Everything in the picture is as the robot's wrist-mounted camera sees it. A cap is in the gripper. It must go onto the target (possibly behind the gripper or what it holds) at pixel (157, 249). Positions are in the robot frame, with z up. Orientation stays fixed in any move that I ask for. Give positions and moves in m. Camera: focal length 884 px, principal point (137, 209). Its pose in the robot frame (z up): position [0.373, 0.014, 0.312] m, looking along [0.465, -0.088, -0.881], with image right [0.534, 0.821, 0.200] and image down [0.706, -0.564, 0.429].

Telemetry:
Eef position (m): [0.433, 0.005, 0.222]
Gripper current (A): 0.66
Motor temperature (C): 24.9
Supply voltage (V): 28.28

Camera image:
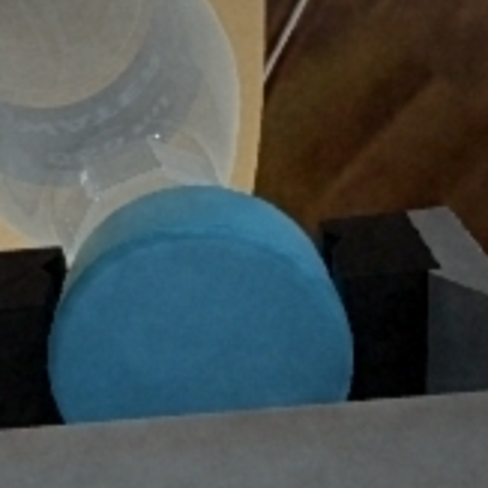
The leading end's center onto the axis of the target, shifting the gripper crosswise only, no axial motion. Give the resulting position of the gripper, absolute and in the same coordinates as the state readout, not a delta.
[0.437, 0.003, 0.222]
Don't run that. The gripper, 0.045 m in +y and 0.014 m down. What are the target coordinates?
[0.433, 0.050, 0.208]
